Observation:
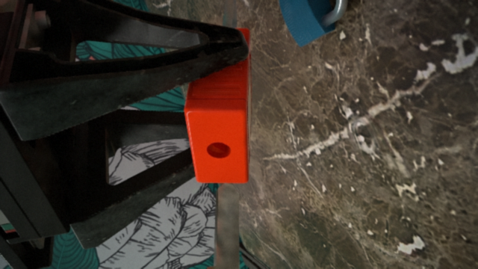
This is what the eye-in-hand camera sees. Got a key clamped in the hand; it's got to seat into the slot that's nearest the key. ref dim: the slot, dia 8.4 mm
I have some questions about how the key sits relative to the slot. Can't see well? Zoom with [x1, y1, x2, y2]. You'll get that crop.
[140, 99, 310, 269]
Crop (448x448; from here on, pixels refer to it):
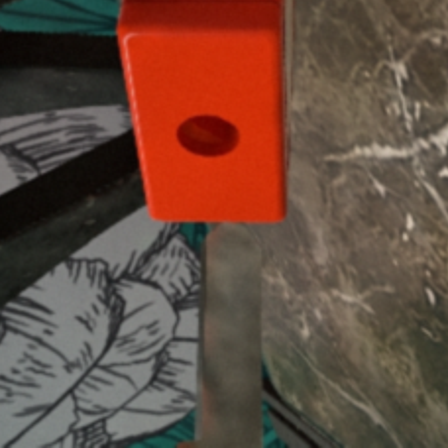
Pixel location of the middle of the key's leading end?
(231, 226)
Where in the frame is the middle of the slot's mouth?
(208, 136)
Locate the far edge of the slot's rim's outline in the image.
(206, 156)
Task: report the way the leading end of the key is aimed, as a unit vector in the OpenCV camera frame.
[0.00, -0.75, 0.66]
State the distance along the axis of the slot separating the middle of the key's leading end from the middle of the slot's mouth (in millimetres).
14.5
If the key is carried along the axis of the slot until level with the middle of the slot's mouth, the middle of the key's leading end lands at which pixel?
(237, 138)
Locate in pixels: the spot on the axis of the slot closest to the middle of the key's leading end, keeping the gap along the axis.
(199, 224)
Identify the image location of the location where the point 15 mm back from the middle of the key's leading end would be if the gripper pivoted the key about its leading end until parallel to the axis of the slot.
(223, 332)
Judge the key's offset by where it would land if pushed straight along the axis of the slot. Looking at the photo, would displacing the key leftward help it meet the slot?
Yes
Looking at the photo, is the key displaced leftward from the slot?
No
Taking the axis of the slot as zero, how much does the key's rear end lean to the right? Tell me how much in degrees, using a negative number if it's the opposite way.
3
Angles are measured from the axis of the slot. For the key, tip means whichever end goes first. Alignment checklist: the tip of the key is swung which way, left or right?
left
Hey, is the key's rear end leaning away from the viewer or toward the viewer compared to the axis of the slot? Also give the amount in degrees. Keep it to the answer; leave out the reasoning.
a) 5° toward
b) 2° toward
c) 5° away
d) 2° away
d
